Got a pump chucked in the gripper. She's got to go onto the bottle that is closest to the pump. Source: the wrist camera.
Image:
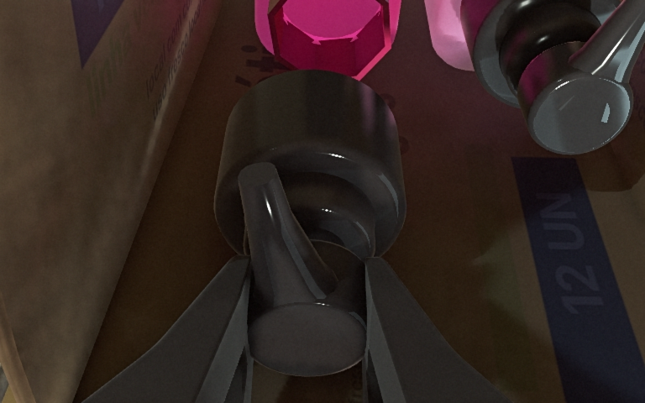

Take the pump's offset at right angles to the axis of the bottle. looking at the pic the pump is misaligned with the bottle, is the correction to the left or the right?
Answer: to the right
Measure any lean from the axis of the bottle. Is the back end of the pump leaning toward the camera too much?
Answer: No
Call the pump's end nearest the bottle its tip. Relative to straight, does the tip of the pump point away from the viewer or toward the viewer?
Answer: toward
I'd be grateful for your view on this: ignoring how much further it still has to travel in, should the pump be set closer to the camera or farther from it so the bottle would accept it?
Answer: closer
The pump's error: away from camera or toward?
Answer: Away from the camera.
